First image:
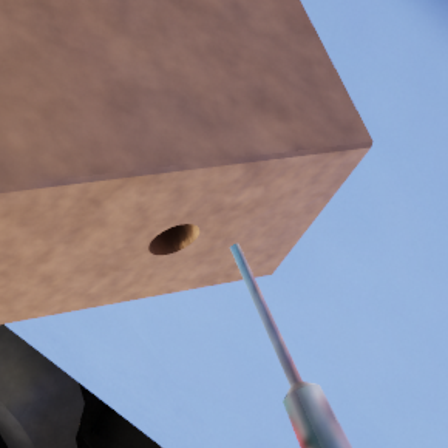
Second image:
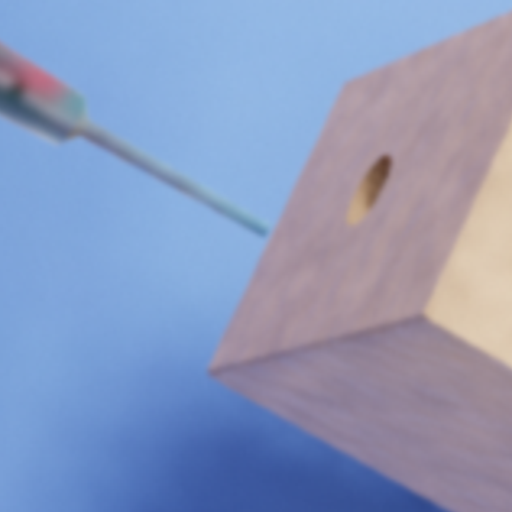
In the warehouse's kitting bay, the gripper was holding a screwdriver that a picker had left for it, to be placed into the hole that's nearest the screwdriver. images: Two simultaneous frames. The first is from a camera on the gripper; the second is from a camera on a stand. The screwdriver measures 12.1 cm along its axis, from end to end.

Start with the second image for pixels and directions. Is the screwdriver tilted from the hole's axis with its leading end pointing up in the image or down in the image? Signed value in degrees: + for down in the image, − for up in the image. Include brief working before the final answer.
Leading end at (267, 231)
20 mm back along its center line: (63, 116)
If it were straight, that would be at (65, 113)
The difference has a component of 3.5 px down in the image
At about 12.03 px/mm, that's 3.5 / 12.03 = 0.3 mm
Its tail end leans asin(0.3 / 20) = 1° that way, so its leading end points up in the image
So: -1
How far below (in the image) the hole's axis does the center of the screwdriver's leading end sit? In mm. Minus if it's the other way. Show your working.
Leading end at (267, 231), hole at (369, 190)
Gap along the axis ≈ 5.6 mm
Pushed straight in, it lands at (322, 263)
Its miss has a component of 87.0 px down in the image
Scale that way ≈ 11.66 px/mm
Offset = 87.0 / 11.66 = 7.5 mm
So: 7.5
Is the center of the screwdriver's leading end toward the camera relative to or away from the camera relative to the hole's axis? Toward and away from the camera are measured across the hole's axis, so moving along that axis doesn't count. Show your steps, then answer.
The second image: leading end at (267, 231), hole at (369, 190)
The first image: leading end at (234, 246), hole at (173, 240)
Let g be the gap along the axis, d the offset away from the second image's camera, and s the offset downward in the second image
s ≈ 7.5 mm
In the second image it looks 5.7 mm out along the axis: 0.96 g + 0.28 d = 5.7
In the first image it looks 6.2 mm across the axis (right is positive): 0.68 d + 0.74 s = 6.2
Solving: g = 5.7 mm, d = 1.0 mm
So: Away
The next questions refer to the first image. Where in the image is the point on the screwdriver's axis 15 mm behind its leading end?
(285, 359)
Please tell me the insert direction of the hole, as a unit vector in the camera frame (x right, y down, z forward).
[-0.36, -0.86, 0.38]
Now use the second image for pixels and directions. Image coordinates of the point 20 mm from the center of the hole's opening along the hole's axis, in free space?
(171, 71)
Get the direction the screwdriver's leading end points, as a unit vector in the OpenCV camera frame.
[0.81, 0.46, 0.36]
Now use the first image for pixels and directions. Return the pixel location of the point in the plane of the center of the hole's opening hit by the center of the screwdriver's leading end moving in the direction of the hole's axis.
(216, 205)
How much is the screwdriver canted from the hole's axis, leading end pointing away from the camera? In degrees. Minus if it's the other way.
0
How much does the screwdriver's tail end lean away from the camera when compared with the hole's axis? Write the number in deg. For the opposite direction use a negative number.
0
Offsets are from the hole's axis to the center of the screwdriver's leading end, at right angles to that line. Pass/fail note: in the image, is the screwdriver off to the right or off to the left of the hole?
Off to the right
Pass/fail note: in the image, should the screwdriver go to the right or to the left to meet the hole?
To the left
